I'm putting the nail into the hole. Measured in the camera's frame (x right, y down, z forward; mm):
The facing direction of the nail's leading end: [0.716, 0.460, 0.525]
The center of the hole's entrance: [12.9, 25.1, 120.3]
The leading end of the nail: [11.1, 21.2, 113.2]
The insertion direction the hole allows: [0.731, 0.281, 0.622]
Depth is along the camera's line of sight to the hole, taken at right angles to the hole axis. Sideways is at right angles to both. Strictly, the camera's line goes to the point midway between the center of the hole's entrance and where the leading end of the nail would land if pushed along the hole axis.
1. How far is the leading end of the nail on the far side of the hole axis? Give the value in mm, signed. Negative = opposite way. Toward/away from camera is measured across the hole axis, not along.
-4
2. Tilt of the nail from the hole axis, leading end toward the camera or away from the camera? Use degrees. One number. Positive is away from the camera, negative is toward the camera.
-4
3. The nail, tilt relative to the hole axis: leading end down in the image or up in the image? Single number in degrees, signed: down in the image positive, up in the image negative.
11
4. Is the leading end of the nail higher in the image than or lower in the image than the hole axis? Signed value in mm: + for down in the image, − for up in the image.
-2
